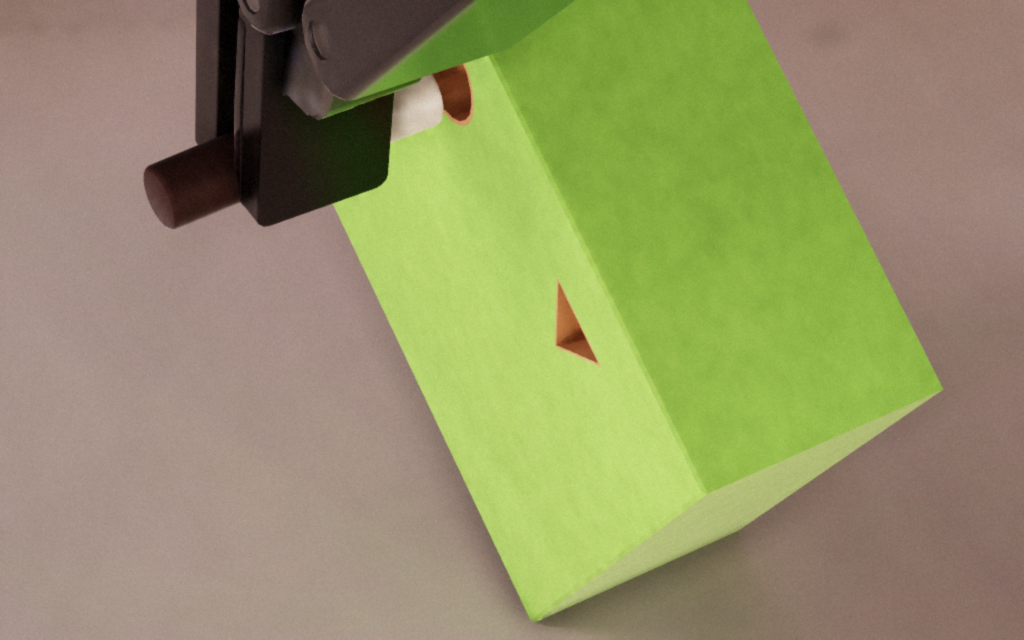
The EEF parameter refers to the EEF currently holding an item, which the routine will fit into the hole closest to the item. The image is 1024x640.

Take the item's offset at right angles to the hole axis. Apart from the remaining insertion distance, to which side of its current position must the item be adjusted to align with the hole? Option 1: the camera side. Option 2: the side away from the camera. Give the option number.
1

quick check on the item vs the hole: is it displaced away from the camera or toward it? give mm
away from the camera, 2.2 mm

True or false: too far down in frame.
True

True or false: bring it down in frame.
False
